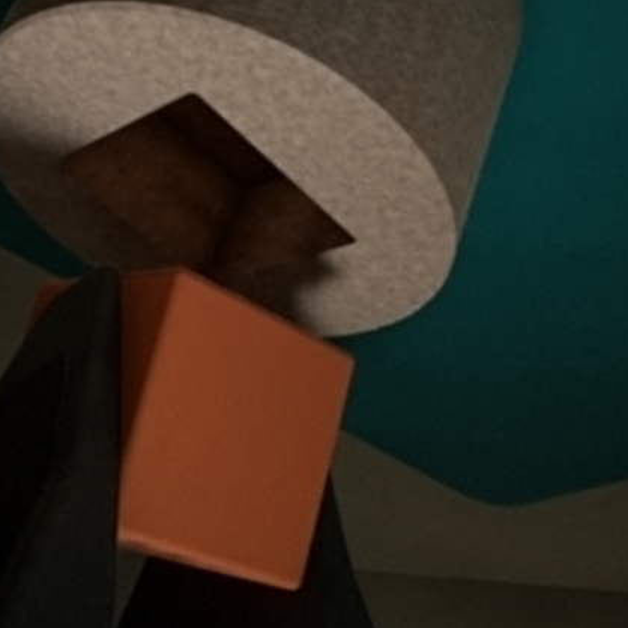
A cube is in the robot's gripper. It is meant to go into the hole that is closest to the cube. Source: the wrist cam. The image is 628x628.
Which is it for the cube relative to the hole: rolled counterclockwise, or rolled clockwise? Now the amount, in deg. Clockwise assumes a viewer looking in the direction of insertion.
3° clockwise
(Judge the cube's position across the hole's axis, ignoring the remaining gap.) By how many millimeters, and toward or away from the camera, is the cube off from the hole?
1.2 mm away from the camera.
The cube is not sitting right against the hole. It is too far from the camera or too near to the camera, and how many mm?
Too far from the camera, by 1.2 mm.
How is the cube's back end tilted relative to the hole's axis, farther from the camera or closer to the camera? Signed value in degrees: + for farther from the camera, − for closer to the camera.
12
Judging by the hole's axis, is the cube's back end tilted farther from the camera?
yes
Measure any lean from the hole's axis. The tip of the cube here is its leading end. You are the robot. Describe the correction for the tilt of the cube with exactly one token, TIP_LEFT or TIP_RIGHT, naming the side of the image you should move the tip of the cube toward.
TIP_RIGHT
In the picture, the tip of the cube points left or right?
left
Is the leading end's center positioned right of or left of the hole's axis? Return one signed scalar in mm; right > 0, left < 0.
5.2
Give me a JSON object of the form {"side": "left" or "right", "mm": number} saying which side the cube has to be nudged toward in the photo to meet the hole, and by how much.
{"side": "left", "mm": 5.2}
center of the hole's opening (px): (200,200)
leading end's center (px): (194,316)
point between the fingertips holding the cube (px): (185,334)
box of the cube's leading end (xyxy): [38, 263, 359, 356]
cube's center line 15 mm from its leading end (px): (162,430)
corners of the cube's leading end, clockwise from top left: (38,279), (183,263), (359,355), (202,356)
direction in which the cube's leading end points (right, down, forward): [0.27, -0.94, 0.21]
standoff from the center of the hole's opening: 15.5 mm
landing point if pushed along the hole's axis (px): (234,220)
